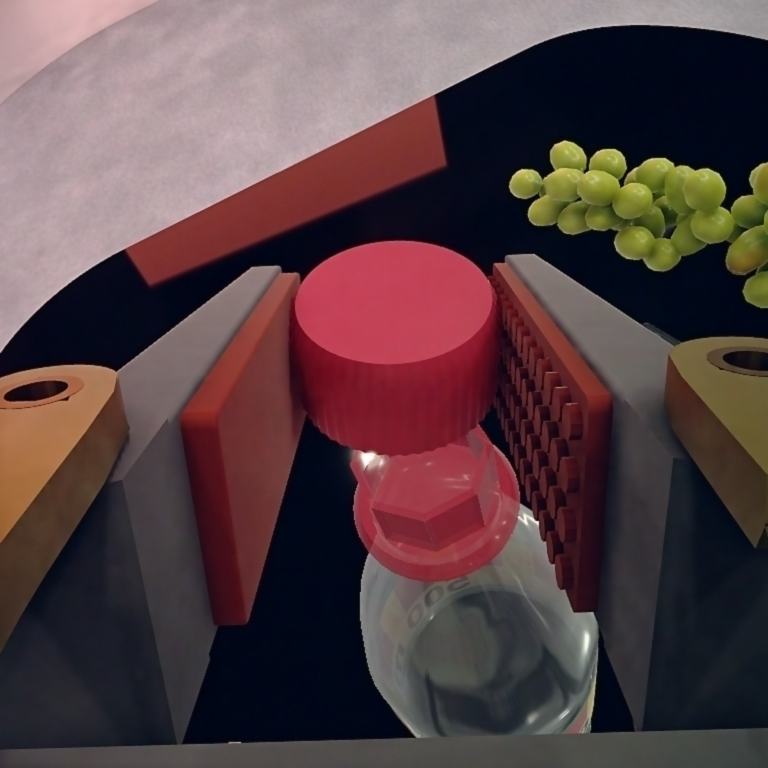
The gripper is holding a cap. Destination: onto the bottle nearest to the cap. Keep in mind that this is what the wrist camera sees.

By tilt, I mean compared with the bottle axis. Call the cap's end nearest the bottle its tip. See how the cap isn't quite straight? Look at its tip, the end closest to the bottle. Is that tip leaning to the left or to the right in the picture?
Left

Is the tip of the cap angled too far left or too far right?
Too far left

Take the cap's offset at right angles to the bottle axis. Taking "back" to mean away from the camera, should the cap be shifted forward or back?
forward

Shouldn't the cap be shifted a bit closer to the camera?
Yes

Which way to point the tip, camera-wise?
Away from the camera.

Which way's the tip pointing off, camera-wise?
Toward the camera.
